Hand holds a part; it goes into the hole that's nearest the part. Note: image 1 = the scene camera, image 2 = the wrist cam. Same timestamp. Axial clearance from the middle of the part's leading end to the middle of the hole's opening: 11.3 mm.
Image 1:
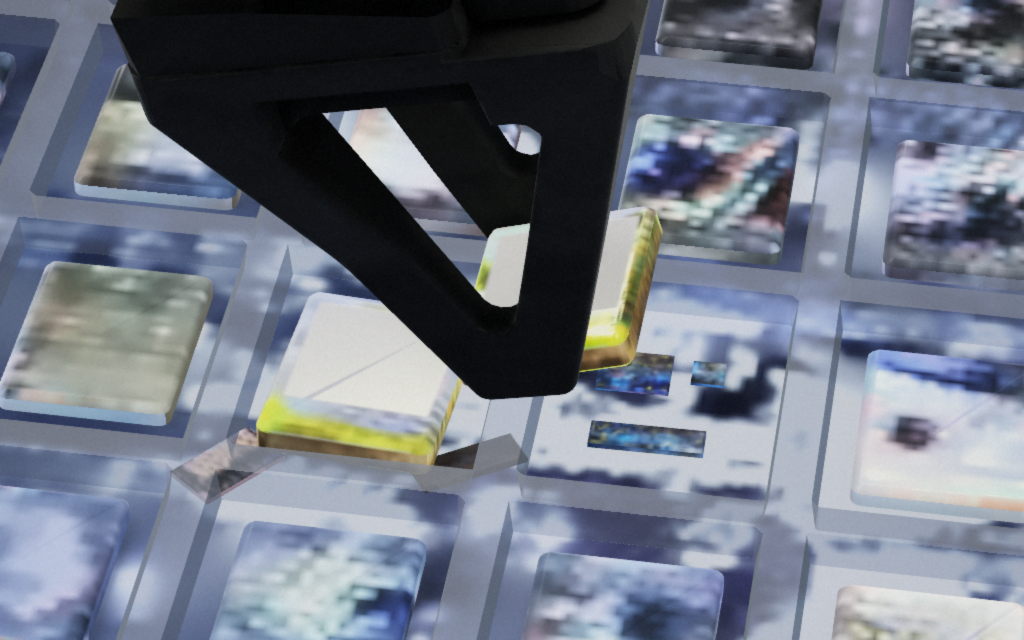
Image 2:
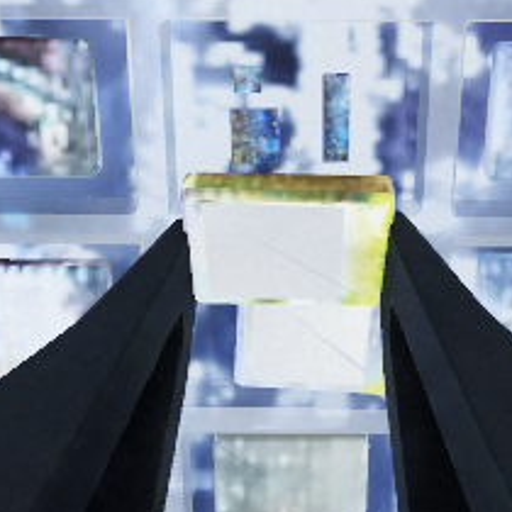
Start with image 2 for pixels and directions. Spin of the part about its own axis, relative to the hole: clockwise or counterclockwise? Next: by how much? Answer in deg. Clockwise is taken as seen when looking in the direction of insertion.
0°
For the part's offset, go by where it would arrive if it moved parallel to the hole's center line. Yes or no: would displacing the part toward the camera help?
Yes
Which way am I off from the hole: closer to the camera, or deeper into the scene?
Deeper into the scene.
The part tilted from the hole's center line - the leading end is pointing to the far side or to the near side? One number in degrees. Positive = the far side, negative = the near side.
-18
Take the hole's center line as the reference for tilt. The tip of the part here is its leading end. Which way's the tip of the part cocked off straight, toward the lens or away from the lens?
Toward
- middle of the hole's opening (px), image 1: (661, 382)
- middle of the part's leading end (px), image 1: (565, 309)
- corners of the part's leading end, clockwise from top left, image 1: (499, 253), (665, 229), (635, 367), (461, 391)
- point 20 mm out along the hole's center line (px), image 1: (665, 277)
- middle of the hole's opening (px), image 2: (295, 122)
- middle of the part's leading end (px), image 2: (288, 229)
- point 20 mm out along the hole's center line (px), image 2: (294, 170)
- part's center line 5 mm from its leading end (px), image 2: (287, 253)
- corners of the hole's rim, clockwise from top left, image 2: (158, 19), (434, 20), (422, 216), (168, 215)
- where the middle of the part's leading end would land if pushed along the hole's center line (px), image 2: (289, 197)
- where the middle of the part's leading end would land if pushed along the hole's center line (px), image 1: (564, 367)
